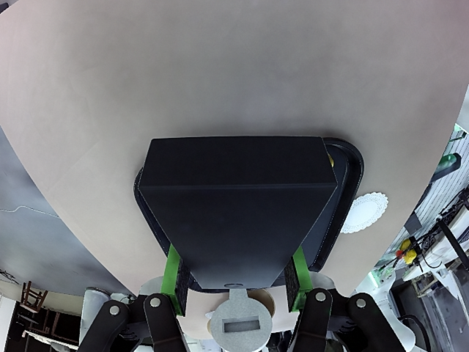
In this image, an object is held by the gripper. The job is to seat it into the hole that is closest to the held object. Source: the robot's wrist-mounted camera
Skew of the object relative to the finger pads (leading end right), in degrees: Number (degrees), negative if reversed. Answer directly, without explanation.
0

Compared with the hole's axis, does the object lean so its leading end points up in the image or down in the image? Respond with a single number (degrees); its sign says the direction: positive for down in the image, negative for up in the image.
-11

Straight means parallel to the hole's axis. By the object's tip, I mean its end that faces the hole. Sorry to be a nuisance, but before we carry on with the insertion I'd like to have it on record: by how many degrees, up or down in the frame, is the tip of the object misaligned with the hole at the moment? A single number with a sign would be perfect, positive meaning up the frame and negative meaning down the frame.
+11°

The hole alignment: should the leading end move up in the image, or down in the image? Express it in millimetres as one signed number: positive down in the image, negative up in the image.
-4.2

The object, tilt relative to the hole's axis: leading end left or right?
Left

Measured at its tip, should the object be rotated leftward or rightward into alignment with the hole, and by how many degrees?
Rightward, 5°

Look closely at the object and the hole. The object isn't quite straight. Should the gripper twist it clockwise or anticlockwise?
anticlockwise

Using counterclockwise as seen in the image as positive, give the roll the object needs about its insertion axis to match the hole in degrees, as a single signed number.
4

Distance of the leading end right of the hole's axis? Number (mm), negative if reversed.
+8.3

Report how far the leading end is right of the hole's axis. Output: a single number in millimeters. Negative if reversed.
+8.3
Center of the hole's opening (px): (241, 324)
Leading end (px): (235, 277)
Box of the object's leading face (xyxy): [201, 265, 270, 288]
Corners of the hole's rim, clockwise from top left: (221, 319), (259, 315), (261, 329), (222, 333)
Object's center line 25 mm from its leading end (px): (235, 270)
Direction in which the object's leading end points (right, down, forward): [0.00, 0.61, 0.79]
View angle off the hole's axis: 13°
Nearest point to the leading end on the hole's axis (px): (226, 273)
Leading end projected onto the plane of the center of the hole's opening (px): (246, 326)
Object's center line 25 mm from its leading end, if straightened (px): (233, 264)
